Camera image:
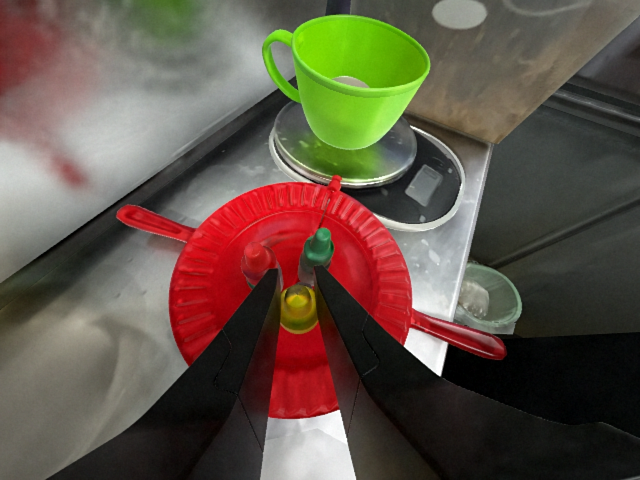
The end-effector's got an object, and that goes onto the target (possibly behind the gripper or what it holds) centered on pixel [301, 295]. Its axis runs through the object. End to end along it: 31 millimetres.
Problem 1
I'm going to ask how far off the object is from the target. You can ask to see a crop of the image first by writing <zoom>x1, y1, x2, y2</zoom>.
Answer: <zoom>230, 250, 350, 370</zoom>
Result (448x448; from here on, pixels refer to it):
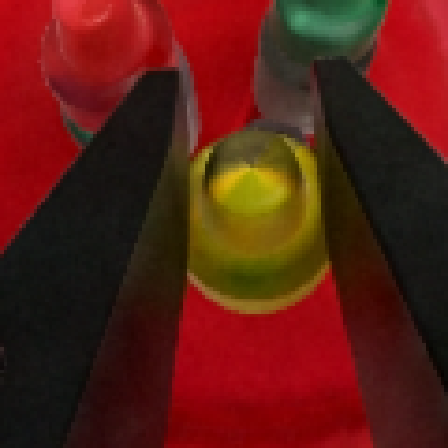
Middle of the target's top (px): x=266, y=171
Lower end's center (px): x=258, y=232
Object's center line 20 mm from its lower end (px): x=255, y=197
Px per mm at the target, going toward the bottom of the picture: 6.7
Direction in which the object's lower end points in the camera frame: [-0.07, 0.50, 0.86]
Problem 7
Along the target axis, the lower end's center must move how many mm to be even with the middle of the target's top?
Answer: Hard to tell from nearly end-on: probably 4 to 17 mm. A look from the side would settle it.
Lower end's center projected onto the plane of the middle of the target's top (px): x=258, y=240
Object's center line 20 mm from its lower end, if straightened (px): x=257, y=203
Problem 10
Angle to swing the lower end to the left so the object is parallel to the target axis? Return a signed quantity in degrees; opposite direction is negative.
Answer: +1
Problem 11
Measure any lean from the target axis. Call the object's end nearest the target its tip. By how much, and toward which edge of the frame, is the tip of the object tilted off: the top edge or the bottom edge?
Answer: 2° toward the bottom edge
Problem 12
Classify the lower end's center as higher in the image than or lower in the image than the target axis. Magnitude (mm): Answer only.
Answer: 10 mm lower
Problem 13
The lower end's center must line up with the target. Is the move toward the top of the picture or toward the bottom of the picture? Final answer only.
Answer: Up
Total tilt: 2 degrees
